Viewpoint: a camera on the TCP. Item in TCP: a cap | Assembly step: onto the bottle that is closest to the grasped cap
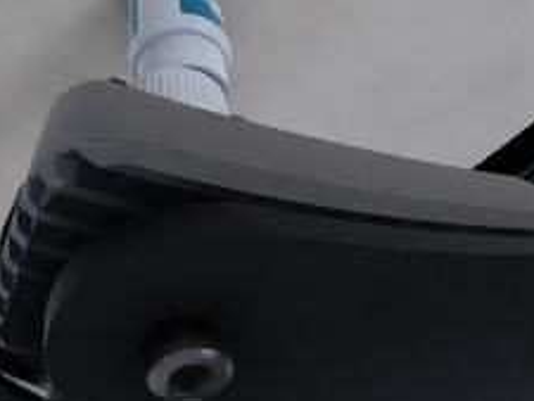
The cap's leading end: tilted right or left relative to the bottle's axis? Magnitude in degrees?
0 deg
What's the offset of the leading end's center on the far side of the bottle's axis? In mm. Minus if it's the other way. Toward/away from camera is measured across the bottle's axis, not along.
2.0
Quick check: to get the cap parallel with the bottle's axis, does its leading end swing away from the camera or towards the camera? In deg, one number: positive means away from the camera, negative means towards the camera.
-3
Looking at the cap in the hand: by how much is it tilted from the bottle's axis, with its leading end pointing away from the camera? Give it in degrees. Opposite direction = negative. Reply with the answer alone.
3
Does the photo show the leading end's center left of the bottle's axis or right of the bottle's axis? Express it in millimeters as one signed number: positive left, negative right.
4.3
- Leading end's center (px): (172, 108)
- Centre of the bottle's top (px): (184, 99)
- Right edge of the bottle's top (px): (230, 94)
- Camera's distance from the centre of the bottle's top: 19.0 cm
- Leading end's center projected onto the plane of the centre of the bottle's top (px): (172, 105)
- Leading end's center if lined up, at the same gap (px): (184, 102)
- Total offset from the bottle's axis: 4.7 mm
